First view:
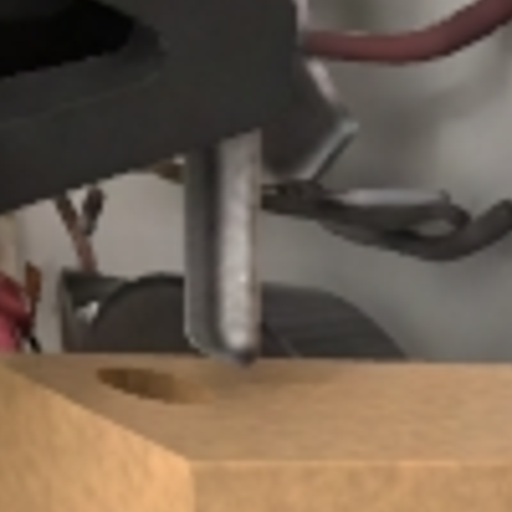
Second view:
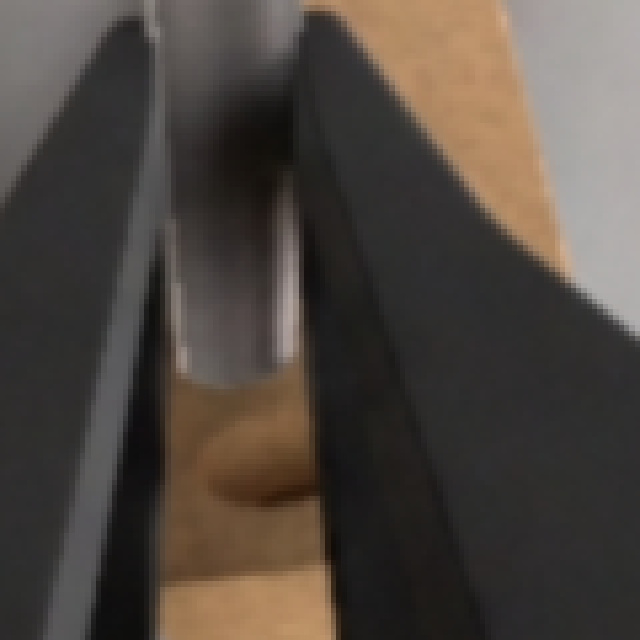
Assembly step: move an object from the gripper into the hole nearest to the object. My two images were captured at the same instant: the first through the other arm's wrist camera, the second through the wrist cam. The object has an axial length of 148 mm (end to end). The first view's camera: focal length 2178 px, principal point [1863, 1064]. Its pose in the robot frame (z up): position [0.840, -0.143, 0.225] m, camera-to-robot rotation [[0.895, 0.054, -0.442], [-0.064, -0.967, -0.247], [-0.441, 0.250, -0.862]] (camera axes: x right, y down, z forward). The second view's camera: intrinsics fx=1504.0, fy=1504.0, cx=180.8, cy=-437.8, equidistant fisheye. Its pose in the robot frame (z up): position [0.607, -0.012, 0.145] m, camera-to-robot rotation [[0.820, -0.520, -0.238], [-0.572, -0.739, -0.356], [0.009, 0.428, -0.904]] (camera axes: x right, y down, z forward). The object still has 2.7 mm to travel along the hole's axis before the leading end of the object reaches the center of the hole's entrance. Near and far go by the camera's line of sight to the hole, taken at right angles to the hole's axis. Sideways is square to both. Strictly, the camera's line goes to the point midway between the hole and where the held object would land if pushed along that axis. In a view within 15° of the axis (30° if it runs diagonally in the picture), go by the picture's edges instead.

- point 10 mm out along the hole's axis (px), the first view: [151, 298]
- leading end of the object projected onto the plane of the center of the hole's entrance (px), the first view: [222, 379]
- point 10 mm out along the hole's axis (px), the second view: [254, 402]
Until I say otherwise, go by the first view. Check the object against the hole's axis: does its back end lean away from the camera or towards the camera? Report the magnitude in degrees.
towards, 12°
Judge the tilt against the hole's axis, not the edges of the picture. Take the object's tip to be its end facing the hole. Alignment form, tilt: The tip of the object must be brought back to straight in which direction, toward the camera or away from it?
The tip must be brought back 12° toward the camera.
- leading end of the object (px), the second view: [232, 368]
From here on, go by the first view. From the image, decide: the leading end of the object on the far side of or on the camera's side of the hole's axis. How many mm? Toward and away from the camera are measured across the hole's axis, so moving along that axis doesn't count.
far side, 7 mm
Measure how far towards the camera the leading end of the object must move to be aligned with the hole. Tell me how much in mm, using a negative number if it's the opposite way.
7
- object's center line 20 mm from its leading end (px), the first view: [220, 195]
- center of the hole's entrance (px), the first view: [155, 385]
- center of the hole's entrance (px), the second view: [278, 458]
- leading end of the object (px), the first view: [221, 356]
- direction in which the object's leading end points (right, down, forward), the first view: [-0.39, 0.76, 0.52]
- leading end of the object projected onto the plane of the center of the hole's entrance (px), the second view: [238, 383]
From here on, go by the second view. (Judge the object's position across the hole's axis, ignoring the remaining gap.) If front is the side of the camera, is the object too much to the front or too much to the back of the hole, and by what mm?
Too much to the back, 9 mm.
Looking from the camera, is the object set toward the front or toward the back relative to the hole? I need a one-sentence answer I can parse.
It is set toward the back.
